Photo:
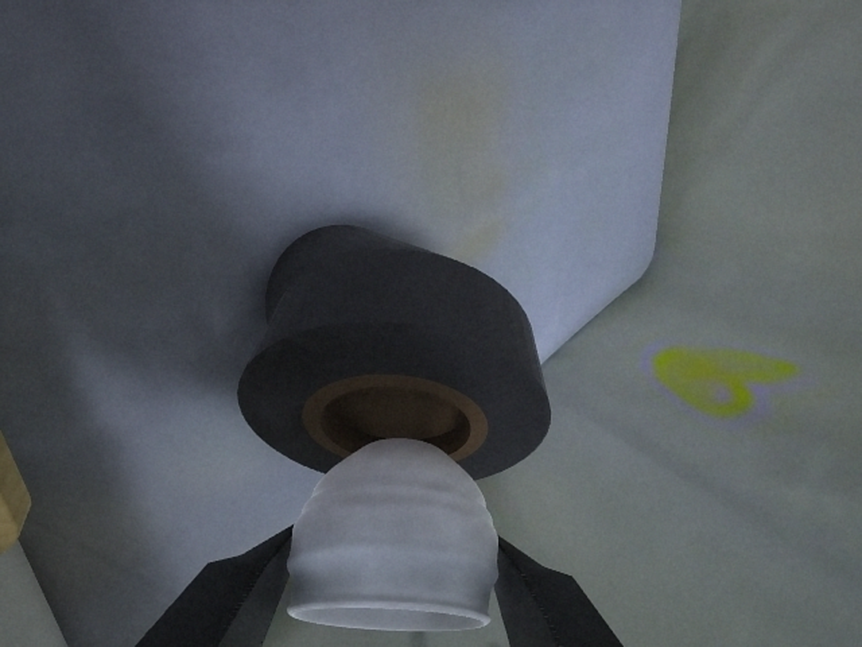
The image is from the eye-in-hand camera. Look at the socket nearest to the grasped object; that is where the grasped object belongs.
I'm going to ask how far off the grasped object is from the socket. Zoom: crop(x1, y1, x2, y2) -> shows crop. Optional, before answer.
crop(140, 217, 570, 647)
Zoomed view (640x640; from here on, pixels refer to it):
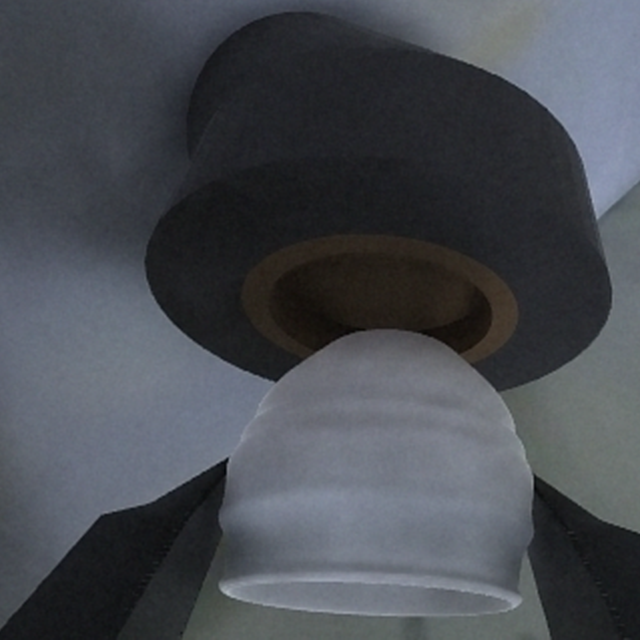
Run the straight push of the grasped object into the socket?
Not yet. Move the grasped object 3.8 mm to the left. Then guide it straight in.
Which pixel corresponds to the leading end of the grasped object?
(392, 358)
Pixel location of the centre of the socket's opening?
(380, 317)
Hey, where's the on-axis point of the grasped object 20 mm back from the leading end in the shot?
(384, 449)
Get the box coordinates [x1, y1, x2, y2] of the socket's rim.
[268, 252, 492, 365]
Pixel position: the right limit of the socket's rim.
(490, 326)
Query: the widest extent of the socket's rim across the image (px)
224
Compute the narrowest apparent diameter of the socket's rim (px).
113
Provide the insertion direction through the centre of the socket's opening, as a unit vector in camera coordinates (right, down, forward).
[0.03, -0.70, 0.71]
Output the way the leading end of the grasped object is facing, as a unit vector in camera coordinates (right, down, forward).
[0.03, -0.71, 0.71]
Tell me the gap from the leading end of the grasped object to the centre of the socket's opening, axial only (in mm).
10.0
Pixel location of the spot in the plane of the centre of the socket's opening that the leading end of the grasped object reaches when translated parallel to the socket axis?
(395, 320)
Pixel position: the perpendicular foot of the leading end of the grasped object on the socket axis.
(376, 355)
